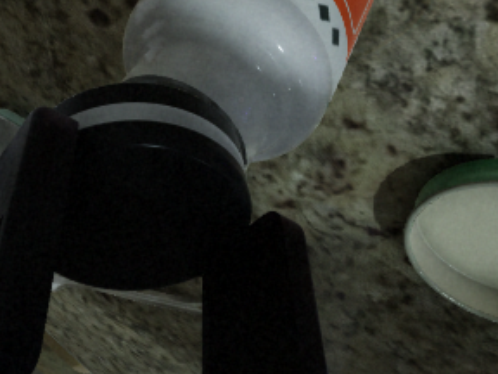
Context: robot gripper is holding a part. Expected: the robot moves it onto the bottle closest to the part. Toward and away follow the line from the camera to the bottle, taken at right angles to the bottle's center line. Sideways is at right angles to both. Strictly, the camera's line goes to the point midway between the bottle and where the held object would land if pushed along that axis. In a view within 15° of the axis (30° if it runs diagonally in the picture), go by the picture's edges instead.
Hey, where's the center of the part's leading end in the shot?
[133, 165]
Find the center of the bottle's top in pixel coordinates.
[173, 139]
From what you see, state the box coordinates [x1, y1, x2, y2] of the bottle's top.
[107, 74, 246, 196]
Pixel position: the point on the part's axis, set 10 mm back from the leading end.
[134, 207]
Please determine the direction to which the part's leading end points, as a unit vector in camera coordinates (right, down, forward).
[-0.04, -0.60, 0.80]
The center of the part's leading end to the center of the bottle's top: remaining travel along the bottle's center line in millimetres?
13 mm
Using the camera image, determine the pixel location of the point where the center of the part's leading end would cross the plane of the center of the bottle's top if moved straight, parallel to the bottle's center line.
[164, 123]
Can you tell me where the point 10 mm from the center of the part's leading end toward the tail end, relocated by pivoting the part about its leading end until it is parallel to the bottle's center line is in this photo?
[105, 203]
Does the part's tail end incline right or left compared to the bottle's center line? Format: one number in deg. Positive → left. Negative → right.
-26
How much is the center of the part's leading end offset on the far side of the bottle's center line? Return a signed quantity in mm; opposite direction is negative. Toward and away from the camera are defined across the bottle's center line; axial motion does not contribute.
-2
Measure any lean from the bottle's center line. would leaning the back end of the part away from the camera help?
yes
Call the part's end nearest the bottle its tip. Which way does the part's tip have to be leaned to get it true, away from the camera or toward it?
Toward
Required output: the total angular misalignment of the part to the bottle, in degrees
30°
